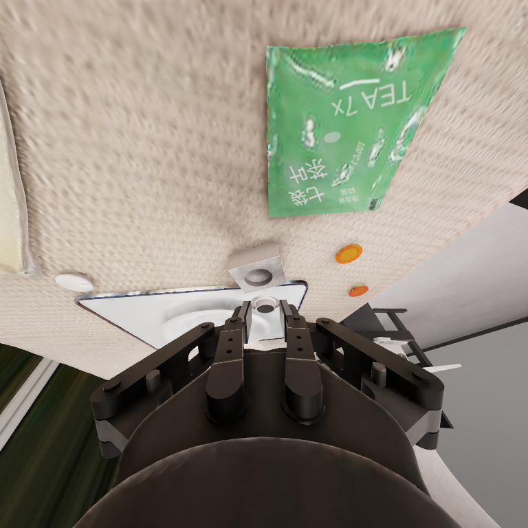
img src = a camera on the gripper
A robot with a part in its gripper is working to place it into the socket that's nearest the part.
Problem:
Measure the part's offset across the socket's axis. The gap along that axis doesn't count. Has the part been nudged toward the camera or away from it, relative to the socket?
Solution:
Away from it

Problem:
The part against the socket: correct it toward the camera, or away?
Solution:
toward the camera

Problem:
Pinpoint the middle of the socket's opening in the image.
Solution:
[258, 278]

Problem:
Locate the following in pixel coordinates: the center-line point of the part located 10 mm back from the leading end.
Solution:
[265, 308]

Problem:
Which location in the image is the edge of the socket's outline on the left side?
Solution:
[244, 279]

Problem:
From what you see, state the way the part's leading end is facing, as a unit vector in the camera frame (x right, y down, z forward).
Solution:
[-0.04, -0.73, 0.68]

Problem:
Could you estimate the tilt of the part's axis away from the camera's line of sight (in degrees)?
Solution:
59.9 degrees

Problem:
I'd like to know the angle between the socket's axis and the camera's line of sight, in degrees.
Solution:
52.3 degrees

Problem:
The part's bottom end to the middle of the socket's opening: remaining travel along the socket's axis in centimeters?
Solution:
2.26 cm

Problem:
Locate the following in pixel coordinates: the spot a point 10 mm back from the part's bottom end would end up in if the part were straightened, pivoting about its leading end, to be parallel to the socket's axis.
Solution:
[266, 308]

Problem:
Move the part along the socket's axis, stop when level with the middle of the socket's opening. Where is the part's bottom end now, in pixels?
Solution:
[262, 281]
